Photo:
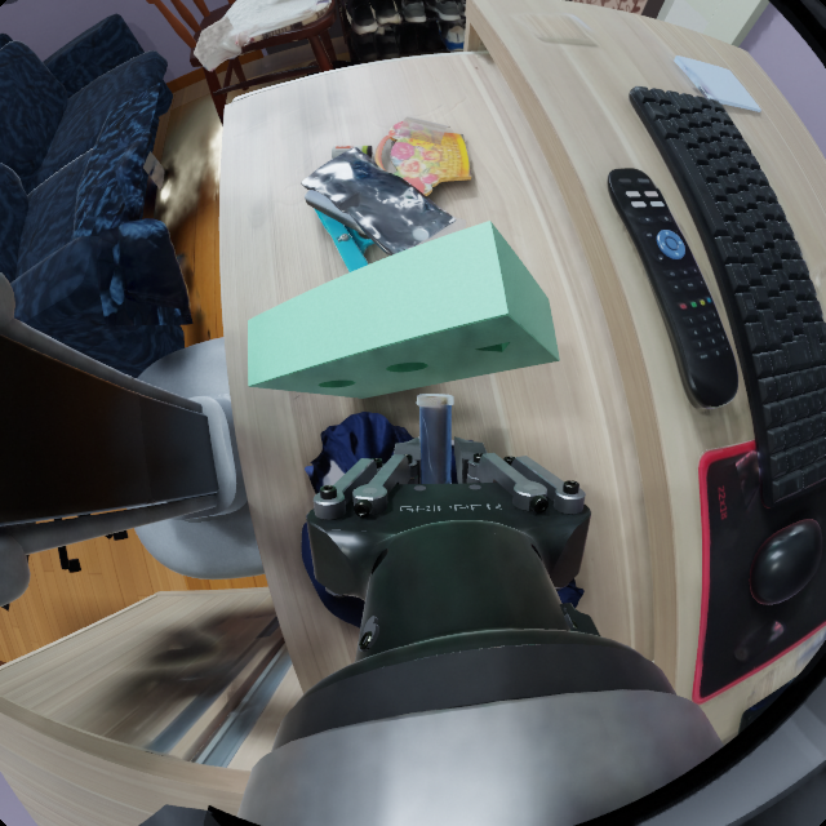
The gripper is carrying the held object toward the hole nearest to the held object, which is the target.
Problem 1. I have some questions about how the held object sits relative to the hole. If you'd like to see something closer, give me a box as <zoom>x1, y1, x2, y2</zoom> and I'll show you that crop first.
<zoom>330, 300, 530, 500</zoom>
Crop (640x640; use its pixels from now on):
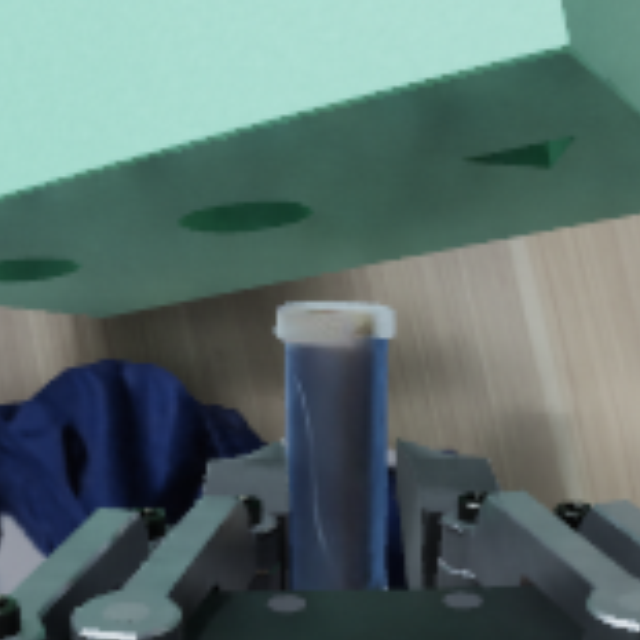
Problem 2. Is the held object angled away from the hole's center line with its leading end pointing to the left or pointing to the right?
right
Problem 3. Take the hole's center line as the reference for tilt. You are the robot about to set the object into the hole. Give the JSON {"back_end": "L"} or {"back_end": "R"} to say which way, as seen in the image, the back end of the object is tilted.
{"back_end": "L"}
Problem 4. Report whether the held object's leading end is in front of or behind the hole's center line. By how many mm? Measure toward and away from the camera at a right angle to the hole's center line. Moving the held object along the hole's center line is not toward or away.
Unclear from this view: somewhere between 4.0 mm in front and 10.0 mm behind. I'd look again from closer, or from another side.
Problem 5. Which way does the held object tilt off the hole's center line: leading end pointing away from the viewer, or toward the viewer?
toward
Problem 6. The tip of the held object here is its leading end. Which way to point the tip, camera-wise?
Away from the camera.
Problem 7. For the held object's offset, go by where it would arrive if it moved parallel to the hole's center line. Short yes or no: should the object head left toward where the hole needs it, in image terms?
Yes
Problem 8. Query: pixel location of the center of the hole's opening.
(245, 217)
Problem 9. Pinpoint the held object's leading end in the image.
(334, 305)
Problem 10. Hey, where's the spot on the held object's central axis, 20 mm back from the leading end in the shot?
(332, 419)
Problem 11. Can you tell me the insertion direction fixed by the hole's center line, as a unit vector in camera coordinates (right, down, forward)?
[-0.10, -0.99, 0.10]
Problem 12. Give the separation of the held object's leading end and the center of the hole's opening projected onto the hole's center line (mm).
16.3
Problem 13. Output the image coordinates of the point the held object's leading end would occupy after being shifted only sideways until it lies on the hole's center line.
(254, 310)
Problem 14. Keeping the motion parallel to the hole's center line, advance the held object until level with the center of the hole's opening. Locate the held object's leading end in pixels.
(324, 214)
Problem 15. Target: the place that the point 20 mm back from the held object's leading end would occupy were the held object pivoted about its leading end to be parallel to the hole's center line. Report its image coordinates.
(346, 419)
